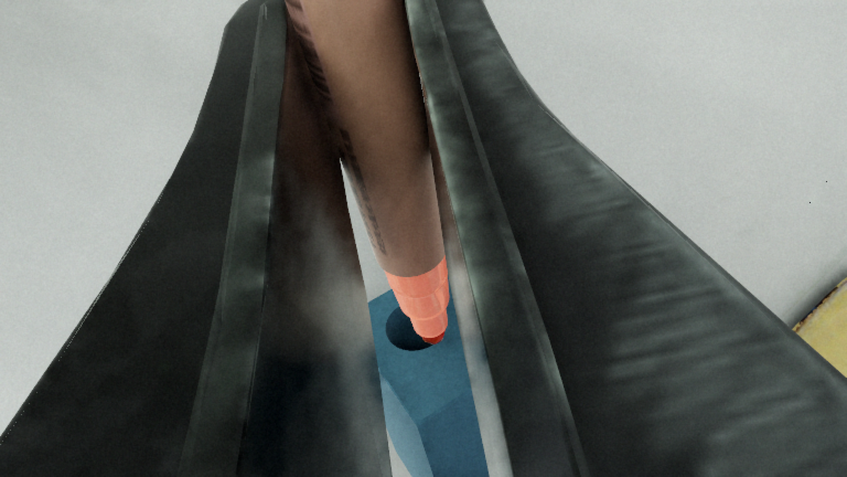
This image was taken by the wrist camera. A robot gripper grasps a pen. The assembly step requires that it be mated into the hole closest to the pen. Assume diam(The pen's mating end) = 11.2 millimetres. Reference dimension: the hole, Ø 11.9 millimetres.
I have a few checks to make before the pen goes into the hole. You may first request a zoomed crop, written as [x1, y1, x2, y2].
[260, 120, 590, 450]
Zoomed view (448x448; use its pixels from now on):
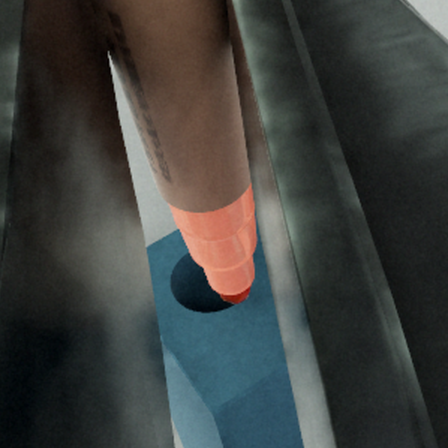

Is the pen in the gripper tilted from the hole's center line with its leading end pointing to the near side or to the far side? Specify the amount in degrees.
far side, 5°

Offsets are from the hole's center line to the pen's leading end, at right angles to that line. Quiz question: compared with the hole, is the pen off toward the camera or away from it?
Toward it

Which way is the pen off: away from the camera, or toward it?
toward

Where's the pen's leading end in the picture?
(238, 297)

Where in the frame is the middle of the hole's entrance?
(211, 277)

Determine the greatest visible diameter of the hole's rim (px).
85 px

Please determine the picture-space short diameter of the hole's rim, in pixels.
67 px

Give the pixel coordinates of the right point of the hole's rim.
(252, 266)

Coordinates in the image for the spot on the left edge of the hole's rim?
(170, 288)

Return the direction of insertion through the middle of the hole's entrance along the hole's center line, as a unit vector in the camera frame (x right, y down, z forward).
[0.16, 0.70, 0.70]

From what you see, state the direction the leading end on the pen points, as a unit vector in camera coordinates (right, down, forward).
[0.15, 0.63, 0.76]

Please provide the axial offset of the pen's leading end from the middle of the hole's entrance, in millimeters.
3.1 mm

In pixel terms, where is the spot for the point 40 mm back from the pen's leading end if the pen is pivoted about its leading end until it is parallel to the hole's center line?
(181, 62)

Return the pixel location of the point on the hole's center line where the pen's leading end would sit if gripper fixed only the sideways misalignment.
(207, 263)

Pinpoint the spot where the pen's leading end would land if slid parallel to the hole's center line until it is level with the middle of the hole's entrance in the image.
(241, 311)

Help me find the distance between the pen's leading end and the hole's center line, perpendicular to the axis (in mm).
7.5 mm
